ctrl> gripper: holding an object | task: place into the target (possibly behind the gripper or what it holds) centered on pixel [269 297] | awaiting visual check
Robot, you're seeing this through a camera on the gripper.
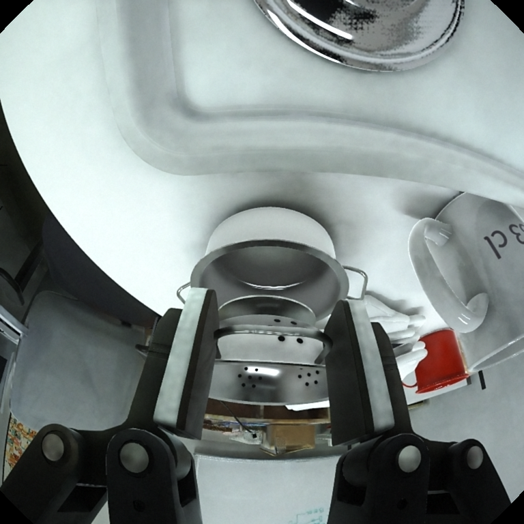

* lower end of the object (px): (265, 322)
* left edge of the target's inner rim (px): (198, 293)
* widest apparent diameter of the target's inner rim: 143 px
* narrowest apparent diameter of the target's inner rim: 80 px
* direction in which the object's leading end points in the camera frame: [0.05, -0.75, 0.66]
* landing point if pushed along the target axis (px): (267, 293)
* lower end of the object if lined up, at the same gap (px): (267, 325)
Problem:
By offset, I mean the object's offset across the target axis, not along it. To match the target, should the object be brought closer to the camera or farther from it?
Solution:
Farther
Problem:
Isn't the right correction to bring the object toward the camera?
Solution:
No
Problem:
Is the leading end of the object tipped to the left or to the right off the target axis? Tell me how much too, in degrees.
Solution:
0 degrees
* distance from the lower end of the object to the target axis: 4.8 mm
